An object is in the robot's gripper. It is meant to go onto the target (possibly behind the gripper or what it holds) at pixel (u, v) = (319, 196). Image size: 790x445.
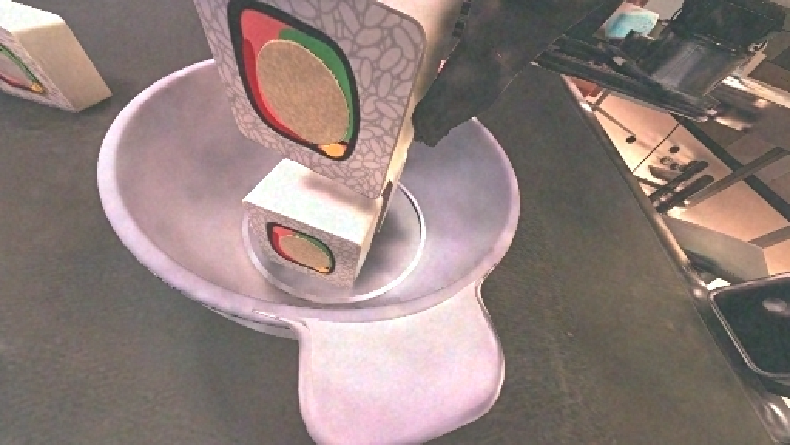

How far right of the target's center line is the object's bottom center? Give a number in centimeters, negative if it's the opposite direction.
0.74

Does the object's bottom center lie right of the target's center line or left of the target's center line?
right

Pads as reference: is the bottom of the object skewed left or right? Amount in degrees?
0.7° right

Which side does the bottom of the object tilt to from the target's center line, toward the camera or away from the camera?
away

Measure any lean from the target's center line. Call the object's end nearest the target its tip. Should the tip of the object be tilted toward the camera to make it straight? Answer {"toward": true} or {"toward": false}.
{"toward": true}

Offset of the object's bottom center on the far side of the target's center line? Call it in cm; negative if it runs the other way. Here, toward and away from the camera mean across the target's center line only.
1.39

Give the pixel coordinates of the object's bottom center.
(343, 164)

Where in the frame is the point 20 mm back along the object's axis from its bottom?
(348, 113)

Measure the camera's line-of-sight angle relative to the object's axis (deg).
43.5

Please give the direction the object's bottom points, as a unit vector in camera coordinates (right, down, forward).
[-0.24, 0.50, 0.83]

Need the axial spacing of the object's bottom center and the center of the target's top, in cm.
0.21

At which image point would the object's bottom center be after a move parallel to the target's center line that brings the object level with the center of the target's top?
(343, 168)
